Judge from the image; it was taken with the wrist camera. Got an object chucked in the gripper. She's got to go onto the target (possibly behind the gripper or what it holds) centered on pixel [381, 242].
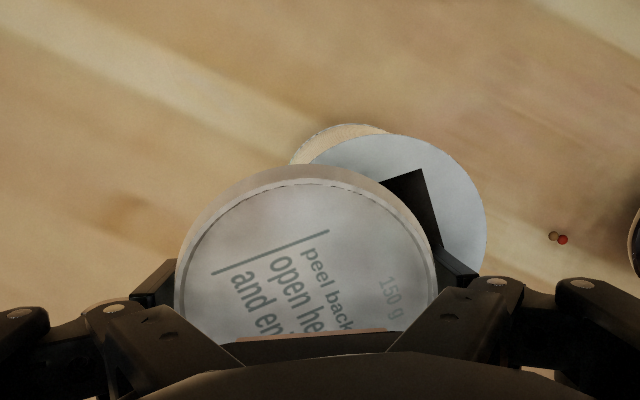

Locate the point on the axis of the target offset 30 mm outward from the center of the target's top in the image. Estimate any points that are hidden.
[400, 272]
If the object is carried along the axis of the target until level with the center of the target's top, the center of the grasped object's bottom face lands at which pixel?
[306, 267]
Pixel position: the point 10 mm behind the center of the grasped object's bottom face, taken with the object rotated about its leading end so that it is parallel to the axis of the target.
[307, 305]
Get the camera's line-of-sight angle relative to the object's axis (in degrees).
27 deg
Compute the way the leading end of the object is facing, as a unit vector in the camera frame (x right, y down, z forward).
[-0.06, -0.26, 0.96]
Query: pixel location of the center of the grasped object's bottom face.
[307, 291]
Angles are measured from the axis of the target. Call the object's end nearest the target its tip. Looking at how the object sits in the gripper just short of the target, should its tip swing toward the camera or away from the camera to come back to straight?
Its tip should swing 4° away from the camera.
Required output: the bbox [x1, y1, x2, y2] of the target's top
[273, 133, 487, 340]
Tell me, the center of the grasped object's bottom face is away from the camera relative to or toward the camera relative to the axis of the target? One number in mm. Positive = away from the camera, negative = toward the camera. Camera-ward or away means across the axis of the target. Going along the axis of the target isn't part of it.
0.8
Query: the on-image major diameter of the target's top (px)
216 px
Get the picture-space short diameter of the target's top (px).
202 px
